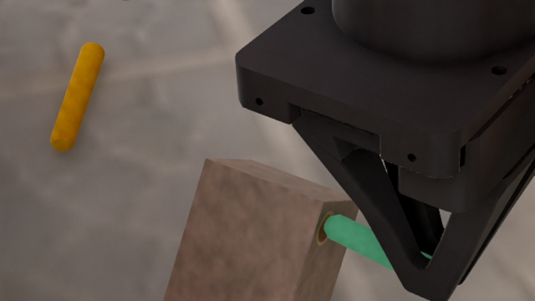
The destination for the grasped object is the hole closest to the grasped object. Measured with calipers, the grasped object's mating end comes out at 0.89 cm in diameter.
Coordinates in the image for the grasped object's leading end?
[328, 223]
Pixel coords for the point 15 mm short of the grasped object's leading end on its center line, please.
[367, 242]
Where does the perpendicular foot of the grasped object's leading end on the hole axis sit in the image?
[328, 229]
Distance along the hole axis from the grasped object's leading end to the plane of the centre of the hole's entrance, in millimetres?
1.1 mm
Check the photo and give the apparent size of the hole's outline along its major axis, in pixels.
31
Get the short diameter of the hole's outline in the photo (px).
10
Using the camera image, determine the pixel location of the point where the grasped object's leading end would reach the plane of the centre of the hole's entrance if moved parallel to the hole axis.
[325, 222]
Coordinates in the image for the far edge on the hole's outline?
[330, 229]
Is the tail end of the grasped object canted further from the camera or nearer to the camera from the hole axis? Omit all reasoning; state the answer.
Nearer
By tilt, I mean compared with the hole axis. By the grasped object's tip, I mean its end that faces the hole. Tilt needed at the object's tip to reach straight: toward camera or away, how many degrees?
Toward, 4°
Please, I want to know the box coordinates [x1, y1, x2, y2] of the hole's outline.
[318, 213, 332, 242]
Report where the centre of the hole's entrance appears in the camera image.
[325, 228]
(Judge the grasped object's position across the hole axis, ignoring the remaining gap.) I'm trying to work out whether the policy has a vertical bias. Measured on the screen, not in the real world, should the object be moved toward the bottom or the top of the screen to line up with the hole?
Bottom
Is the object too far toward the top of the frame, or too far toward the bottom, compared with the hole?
Too far toward the top
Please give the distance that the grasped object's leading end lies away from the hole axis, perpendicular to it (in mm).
2.7
